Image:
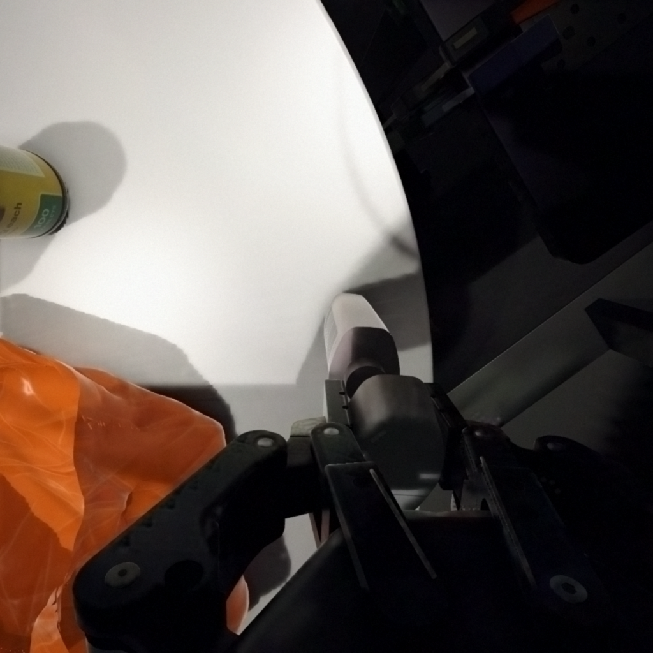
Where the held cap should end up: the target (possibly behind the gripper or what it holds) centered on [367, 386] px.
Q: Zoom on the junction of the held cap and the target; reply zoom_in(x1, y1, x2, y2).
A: zoom_in(320, 300, 550, 530)
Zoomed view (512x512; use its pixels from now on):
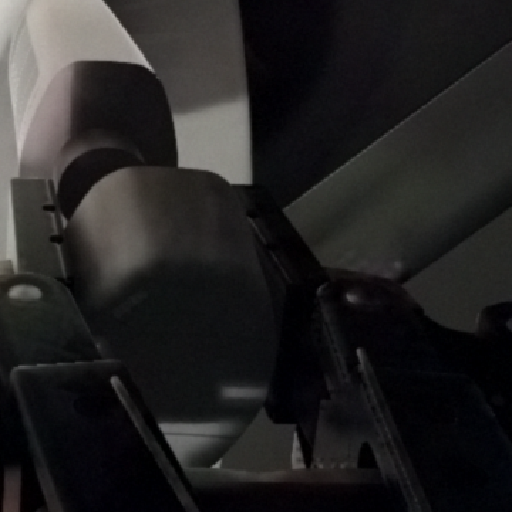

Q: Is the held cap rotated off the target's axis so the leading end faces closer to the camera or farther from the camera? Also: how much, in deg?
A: closer, 18.7°

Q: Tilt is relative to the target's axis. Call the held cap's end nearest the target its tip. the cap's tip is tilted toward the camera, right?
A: yes

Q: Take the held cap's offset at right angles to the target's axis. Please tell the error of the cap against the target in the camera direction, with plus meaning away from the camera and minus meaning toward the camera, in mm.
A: +4.1 mm

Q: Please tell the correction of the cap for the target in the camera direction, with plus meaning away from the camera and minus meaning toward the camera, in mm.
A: -4.1 mm

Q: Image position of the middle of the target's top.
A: (105, 193)

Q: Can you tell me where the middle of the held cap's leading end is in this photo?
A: (145, 278)

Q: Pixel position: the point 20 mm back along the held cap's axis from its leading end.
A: (165, 381)

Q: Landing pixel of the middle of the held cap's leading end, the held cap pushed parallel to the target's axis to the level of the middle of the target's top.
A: (120, 209)
